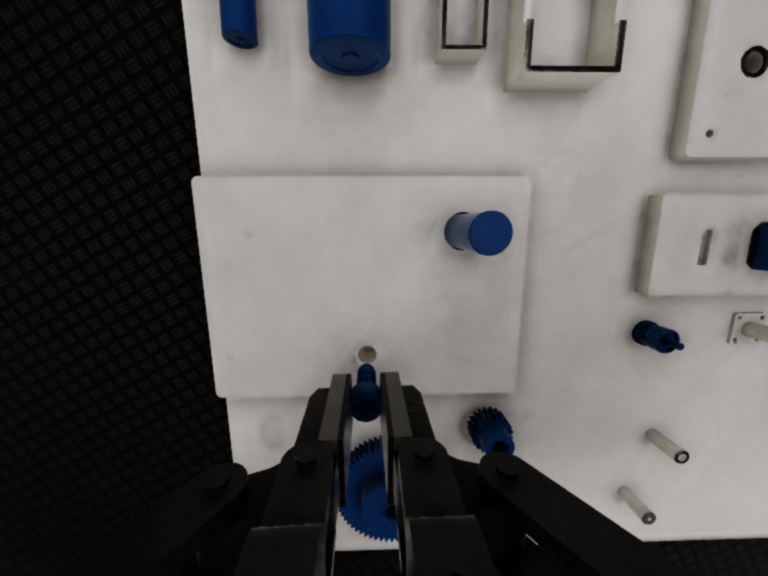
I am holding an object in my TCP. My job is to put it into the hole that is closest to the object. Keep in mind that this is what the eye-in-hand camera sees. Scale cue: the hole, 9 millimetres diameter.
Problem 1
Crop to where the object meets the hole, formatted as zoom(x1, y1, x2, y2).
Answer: zoom(320, 340, 420, 440)
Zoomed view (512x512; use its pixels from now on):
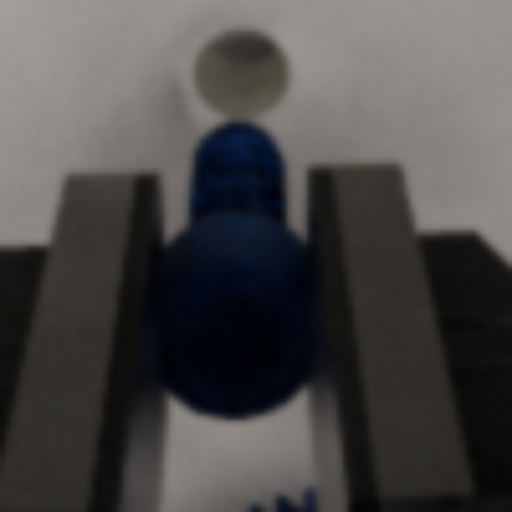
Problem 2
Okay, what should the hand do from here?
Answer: Shift the object 1.6 mm nearer to the camera. Then push it straight in.
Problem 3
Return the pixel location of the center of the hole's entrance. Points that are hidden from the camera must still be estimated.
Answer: (241, 75)
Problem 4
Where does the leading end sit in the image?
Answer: (238, 163)
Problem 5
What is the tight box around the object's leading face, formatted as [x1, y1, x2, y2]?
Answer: [192, 121, 284, 206]
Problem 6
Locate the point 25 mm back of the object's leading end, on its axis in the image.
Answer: (235, 321)
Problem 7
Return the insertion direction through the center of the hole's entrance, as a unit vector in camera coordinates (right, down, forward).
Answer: [-0.03, -0.20, 0.98]
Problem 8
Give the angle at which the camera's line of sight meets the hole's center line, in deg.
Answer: 23 deg
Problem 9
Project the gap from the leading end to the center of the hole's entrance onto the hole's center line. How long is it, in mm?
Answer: 15.3 mm
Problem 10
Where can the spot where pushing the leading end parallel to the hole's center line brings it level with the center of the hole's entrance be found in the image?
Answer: (242, 91)
